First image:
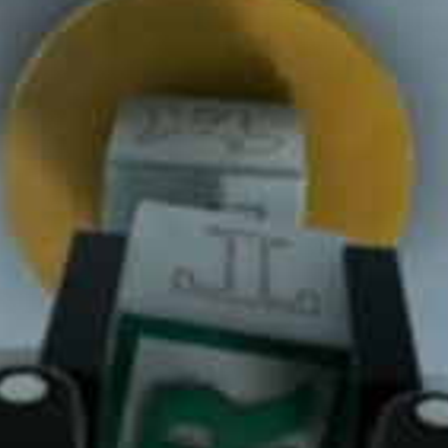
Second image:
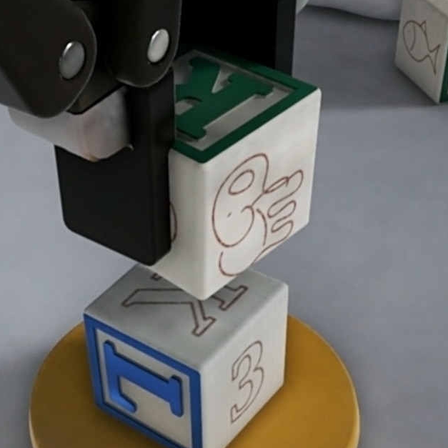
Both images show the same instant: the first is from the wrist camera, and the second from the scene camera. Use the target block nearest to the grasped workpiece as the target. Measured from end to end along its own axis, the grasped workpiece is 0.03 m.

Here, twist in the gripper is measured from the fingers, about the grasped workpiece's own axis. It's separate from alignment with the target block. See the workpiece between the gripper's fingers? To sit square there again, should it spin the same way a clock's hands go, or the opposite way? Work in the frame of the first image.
It should spin the opposite way to a clock's hands, by 7°.
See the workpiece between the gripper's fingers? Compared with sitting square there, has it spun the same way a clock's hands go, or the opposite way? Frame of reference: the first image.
It has spun the same way as a clock's hands, by 7°.
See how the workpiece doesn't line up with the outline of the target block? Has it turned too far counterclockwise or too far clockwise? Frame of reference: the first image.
clockwise
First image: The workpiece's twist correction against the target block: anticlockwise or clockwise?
The twist correction is anticlockwise.
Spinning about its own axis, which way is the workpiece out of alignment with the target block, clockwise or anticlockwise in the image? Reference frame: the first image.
It's out clockwise.
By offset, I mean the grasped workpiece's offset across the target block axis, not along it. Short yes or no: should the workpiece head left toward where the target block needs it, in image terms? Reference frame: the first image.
Yes
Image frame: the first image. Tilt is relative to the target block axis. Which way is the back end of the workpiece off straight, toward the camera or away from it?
Away from the camera, by 2°.
